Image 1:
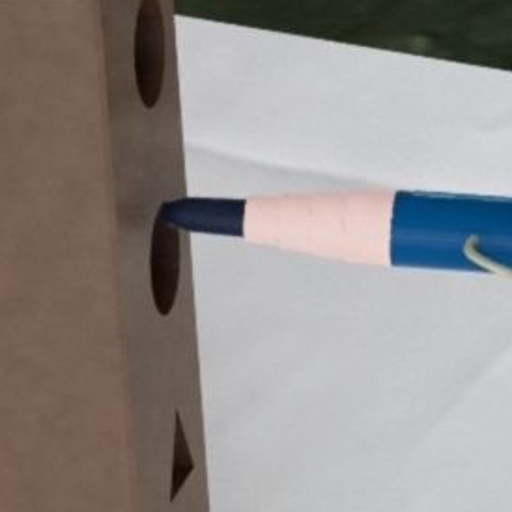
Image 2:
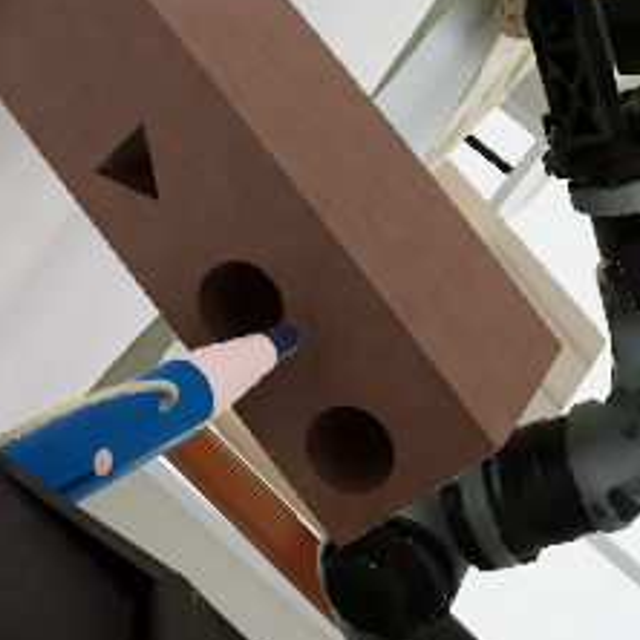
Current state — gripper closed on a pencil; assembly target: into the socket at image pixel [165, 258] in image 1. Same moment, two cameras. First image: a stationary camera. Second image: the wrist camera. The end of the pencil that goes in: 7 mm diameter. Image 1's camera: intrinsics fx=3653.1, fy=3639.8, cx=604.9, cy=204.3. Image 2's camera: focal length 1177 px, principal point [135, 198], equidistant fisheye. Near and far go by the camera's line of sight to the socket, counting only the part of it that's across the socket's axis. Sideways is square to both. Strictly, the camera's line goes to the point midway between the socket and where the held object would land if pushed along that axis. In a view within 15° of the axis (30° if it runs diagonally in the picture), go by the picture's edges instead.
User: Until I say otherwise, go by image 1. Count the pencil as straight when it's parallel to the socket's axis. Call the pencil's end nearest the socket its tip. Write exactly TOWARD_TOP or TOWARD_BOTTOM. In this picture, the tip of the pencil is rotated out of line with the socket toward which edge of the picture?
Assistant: TOWARD_TOP
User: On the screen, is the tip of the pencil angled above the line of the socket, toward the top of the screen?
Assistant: Yes
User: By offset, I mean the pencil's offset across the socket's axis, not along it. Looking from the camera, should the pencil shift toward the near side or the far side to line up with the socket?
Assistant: Far side
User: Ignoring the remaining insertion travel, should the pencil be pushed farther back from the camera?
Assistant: Yes.
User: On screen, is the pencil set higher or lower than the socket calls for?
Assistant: higher
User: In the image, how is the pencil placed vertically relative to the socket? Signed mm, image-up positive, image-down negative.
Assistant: +4.2 mm
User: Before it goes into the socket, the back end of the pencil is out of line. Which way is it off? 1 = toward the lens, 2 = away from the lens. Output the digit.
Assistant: 2
